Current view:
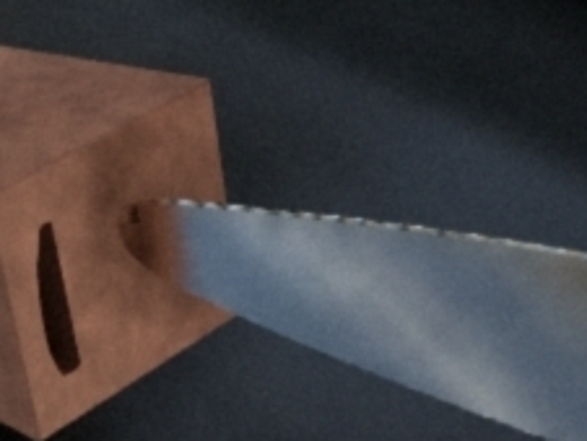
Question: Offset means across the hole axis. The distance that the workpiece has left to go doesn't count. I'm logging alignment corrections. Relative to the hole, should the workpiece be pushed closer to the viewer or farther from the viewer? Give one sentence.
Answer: It should be pushed closer to the viewer.
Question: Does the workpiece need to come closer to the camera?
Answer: Yes.
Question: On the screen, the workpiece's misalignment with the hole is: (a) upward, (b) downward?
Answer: (a) upward
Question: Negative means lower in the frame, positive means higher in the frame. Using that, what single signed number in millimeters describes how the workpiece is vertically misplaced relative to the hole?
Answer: +10 mm
